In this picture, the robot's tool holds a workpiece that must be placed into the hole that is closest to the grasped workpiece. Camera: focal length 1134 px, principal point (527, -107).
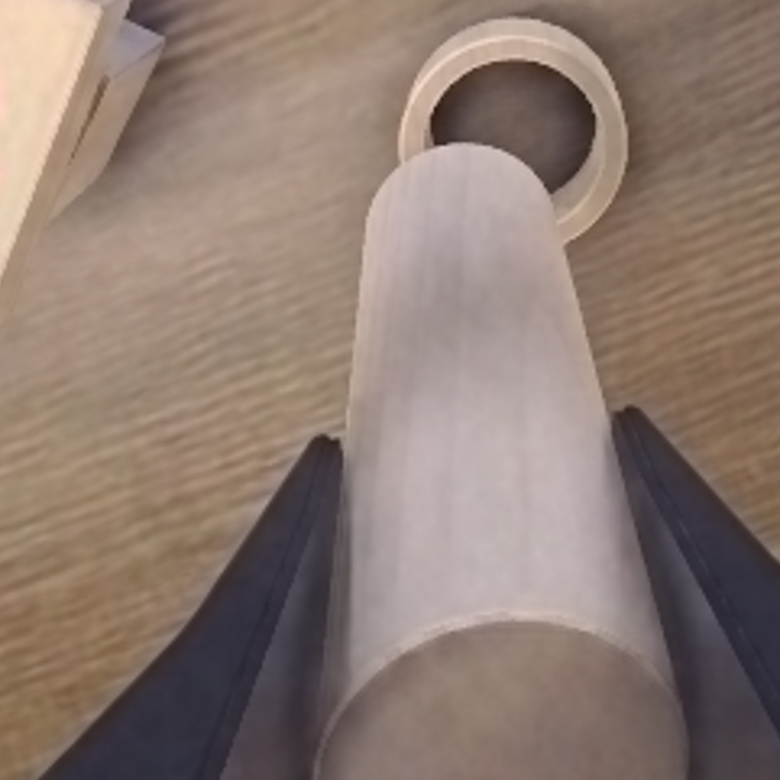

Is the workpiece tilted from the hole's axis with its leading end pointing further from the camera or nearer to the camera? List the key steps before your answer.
Leading end at (461, 233)
50 mm back along its center line: (476, 441)
If it were straight, that would be at (441, 411)
The difference has a component of 29.9 px further from the camera
At about 8.3 px/mm, that's 29.9 / 8.3 = 3.6 mm
Its back end leans asin(3.6 / 50) = 4° that way, so its leading end points nearer to the camera
So: nearer
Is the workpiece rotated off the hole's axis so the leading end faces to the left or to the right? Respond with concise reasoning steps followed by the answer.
Leading end at (461, 233)
50 mm back along its center line: (476, 441)
If it were straight, that would be at (441, 411)
The difference has a component of 36.7 px to the right
At about 8.79 px/mm, that's 36.7 / 8.79 = 4.2 mm
Its back end leans asin(4.2 / 50) = 5° that way, so its leading end points to the left
So: left
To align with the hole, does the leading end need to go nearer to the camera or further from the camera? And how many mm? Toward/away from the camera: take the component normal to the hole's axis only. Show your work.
Leading end at (461, 233), hole at (513, 147)
Gap along the axis ≈ 30.2 mm
Pushed straight in, it lands at (468, 166)
Its miss has a component of 21.4 px further from the camera
Scale that way ≈ 5.28 px/mm
Offset = 21.4 / 5.28 = 4.1 mm
So: nearer, 4.1 mm
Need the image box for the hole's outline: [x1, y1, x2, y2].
[422, 59, 603, 234]
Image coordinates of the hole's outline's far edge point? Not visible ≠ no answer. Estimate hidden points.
(507, 235)
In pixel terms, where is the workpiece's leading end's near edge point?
(466, 143)
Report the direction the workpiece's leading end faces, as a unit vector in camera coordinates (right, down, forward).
[-0.09, -0.18, 0.98]
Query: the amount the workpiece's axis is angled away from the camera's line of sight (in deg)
27°
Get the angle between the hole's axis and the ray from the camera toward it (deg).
19°
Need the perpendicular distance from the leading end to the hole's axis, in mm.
8.9 mm
